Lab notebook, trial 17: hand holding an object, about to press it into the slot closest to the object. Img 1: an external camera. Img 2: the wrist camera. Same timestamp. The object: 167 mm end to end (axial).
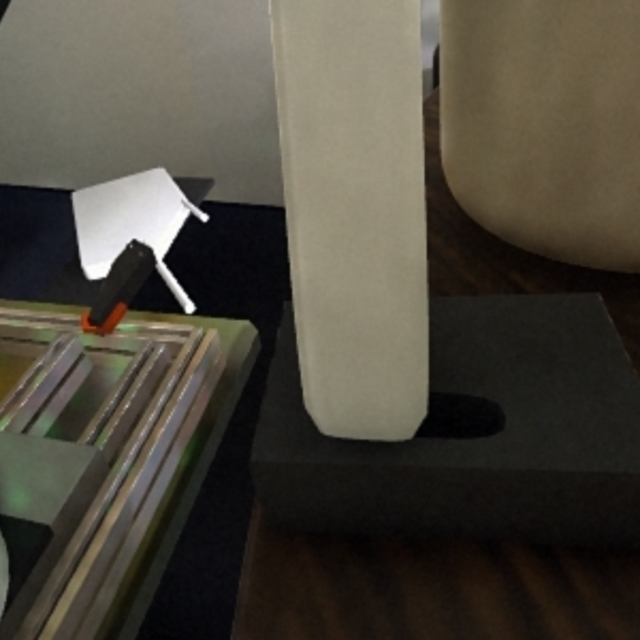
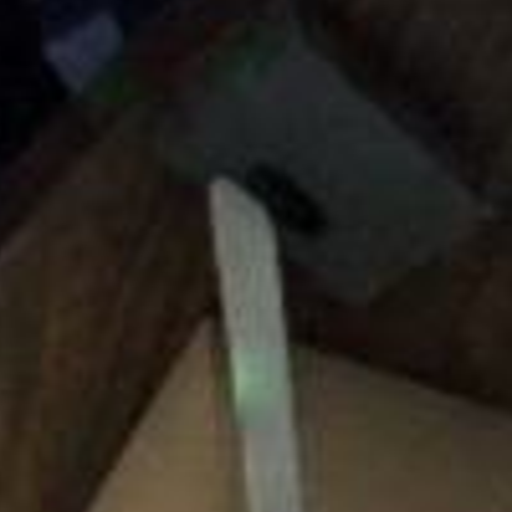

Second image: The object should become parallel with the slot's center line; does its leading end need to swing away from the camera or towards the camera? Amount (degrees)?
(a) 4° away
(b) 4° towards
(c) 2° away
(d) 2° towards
a
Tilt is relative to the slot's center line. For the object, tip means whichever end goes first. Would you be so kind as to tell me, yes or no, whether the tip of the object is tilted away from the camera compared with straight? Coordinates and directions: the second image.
No
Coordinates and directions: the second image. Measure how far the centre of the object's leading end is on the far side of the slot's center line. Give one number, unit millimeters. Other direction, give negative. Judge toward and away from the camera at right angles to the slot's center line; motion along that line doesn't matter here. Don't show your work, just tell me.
-3.8
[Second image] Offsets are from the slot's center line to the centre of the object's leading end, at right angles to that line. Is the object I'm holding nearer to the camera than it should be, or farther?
It's nearer than it should be.
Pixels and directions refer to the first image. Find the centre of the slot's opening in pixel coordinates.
(425, 413)
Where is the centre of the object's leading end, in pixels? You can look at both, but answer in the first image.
(366, 430)
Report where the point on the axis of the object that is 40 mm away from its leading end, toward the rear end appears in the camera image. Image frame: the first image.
(350, 153)
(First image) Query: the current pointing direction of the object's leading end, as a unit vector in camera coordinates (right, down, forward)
[0.11, 0.81, 0.57]
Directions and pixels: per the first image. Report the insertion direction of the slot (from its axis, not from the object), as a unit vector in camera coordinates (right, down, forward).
[0.15, 0.84, 0.52]
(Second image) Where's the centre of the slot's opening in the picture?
(286, 202)
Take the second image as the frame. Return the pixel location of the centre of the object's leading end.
(240, 196)
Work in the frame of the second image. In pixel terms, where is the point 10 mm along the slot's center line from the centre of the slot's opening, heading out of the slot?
(293, 237)
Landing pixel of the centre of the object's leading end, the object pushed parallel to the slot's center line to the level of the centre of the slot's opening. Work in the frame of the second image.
(239, 192)
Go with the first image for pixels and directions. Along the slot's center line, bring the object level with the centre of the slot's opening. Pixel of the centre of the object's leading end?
(366, 438)
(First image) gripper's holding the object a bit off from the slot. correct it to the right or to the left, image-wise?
to the right
